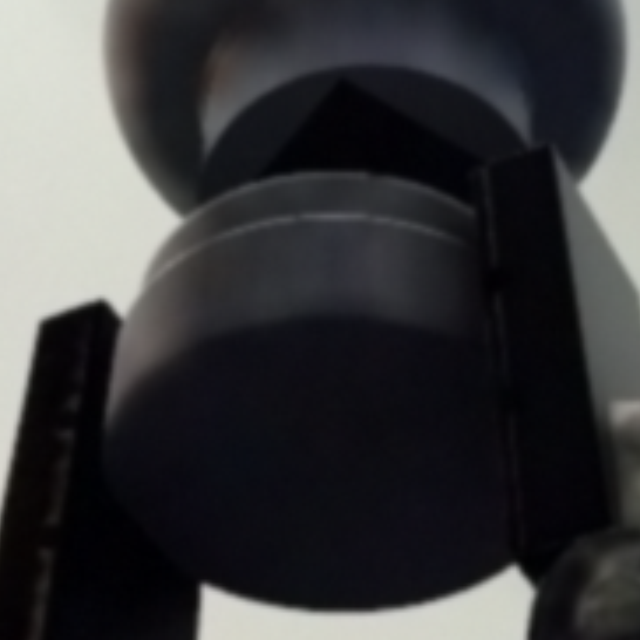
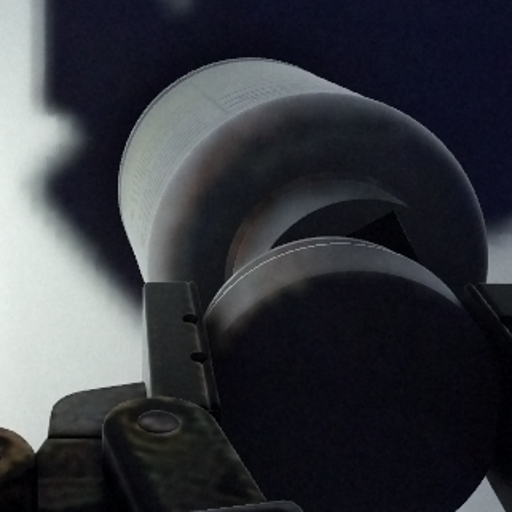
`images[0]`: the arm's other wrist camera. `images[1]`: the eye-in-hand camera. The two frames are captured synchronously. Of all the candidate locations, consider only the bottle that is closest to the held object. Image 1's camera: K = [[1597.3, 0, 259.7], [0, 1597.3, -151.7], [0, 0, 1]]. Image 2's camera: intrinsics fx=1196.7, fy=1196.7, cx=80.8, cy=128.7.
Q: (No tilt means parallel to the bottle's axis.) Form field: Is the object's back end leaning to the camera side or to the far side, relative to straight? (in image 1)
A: The back end leans 7° to the far side.

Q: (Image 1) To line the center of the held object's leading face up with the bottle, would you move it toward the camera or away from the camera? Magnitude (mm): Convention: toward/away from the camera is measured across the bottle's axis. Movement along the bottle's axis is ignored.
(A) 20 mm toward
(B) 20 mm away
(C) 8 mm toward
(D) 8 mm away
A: C
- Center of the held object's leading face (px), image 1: (336,317)
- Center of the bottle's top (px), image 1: (368,209)
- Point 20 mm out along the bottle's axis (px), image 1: (375,365)
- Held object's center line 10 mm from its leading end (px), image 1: (336,408)
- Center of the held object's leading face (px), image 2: (324,360)
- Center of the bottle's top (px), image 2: (360,308)
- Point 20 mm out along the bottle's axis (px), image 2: (403,354)
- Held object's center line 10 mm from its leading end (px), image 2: (338,393)
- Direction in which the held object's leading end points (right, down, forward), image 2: [0.02, -0.25, 0.97]
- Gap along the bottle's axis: 6 mm
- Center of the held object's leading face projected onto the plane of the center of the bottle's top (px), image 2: (315,347)
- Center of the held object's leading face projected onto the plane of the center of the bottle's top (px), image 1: (335,277)
